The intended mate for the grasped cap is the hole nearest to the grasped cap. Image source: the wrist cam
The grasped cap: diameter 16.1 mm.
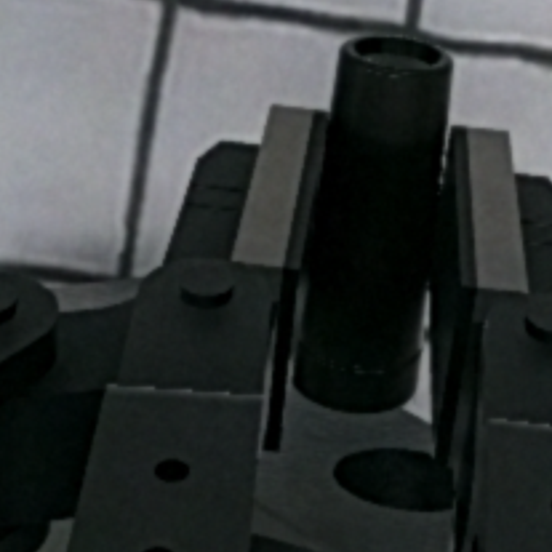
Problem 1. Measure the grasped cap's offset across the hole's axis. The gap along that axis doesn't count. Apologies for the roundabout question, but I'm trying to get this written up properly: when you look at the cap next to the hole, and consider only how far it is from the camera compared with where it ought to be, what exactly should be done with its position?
Move it closer to the camera
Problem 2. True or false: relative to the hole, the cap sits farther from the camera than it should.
True
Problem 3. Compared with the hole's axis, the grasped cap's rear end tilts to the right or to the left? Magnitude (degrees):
0°
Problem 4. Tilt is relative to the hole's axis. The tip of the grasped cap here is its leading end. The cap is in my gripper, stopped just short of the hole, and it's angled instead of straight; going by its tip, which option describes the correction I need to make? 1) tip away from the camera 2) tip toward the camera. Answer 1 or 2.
2
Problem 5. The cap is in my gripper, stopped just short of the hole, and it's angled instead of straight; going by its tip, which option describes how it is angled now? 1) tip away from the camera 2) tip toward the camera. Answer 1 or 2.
1
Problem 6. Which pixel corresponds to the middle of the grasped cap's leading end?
(353, 381)
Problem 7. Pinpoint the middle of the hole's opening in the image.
(407, 478)
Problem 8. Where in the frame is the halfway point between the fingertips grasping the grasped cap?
(379, 216)
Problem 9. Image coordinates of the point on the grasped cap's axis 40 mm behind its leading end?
(393, 81)
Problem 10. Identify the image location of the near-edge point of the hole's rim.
(405, 510)
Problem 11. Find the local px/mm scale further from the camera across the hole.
3.4
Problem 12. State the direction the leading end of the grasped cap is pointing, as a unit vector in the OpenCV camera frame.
[-0.14, 0.94, 0.30]
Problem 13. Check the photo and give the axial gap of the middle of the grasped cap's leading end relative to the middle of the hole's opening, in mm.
7.4 mm
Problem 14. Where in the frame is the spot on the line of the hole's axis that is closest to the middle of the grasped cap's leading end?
(416, 419)
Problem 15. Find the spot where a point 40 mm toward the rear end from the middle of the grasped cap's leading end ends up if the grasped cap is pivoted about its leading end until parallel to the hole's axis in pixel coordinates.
(394, 66)
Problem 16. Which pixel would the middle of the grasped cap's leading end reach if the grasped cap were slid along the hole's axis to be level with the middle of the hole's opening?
(346, 437)
